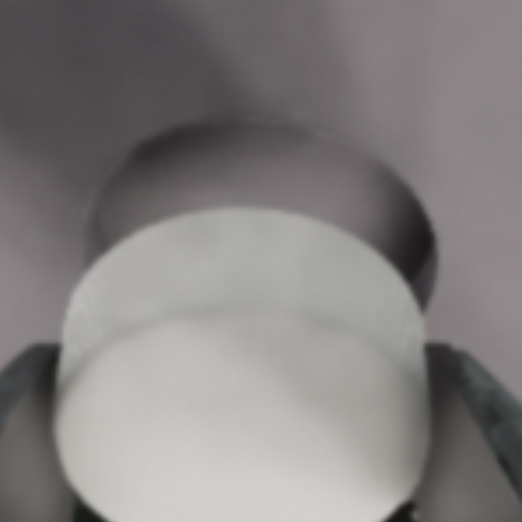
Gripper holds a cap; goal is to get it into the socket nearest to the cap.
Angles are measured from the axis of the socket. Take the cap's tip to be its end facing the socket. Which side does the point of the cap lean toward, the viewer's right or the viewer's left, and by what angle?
The viewer's left, 5°

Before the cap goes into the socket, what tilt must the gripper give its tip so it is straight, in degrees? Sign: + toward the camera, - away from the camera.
+2°

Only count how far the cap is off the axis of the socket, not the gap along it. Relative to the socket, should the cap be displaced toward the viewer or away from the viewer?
Away from the viewer

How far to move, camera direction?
2.2 mm away from the camera.

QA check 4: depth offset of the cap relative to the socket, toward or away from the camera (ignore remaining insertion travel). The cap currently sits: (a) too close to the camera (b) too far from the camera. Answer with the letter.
a
